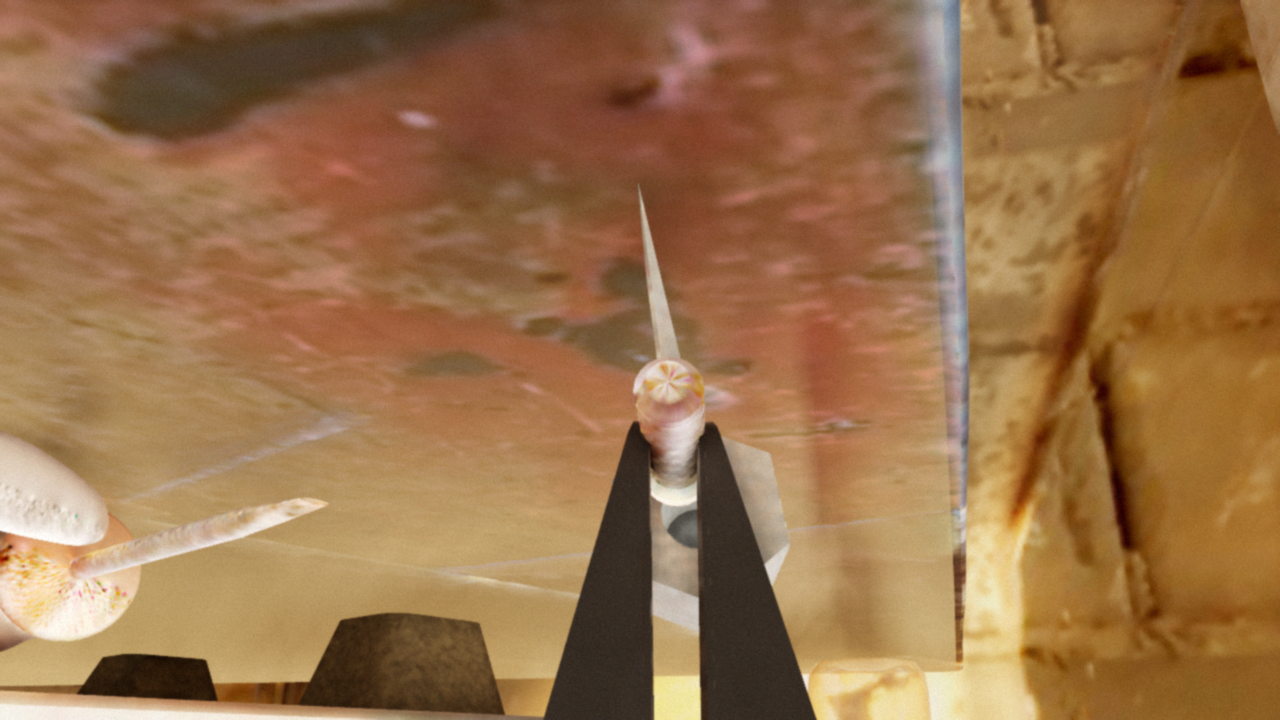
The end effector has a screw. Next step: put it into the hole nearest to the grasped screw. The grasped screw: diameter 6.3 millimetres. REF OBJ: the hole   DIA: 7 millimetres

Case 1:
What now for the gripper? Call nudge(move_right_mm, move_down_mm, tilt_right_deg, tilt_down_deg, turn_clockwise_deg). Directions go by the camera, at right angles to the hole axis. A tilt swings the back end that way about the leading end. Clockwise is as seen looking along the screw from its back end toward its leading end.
nudge(2.0, 2.8, 1, 1, 0)
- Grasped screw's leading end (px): (677, 475)
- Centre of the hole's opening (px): (699, 510)
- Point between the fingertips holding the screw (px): (674, 416)
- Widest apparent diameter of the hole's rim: 77 px
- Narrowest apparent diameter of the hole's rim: 75 px
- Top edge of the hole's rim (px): (698, 473)
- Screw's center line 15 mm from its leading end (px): (672, 421)
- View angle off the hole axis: 13 degrees

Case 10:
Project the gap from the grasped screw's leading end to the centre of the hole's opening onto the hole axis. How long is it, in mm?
Can't tell exactly from nearly end-on: roughly 0 to 5 mm. A side view would settle it.
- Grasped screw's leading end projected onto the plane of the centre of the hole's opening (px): (677, 481)
